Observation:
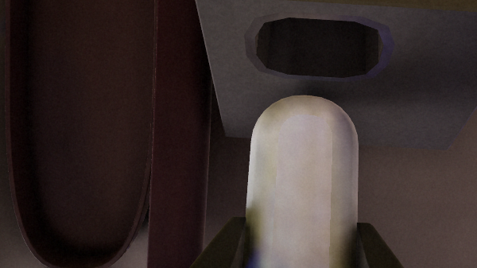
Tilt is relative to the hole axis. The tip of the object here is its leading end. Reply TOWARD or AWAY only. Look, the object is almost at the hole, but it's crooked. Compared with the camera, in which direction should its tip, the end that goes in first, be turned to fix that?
AWAY
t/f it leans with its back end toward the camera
false
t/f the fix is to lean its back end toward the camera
true
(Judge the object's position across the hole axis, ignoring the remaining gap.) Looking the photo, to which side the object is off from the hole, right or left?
Left
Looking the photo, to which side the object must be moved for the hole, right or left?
Right
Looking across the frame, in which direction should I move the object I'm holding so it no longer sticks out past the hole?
To the right.
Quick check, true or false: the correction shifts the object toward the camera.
True
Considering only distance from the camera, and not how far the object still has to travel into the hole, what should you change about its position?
Move it closer to the camera
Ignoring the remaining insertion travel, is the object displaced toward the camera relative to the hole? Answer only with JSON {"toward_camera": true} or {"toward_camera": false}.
{"toward_camera": false}
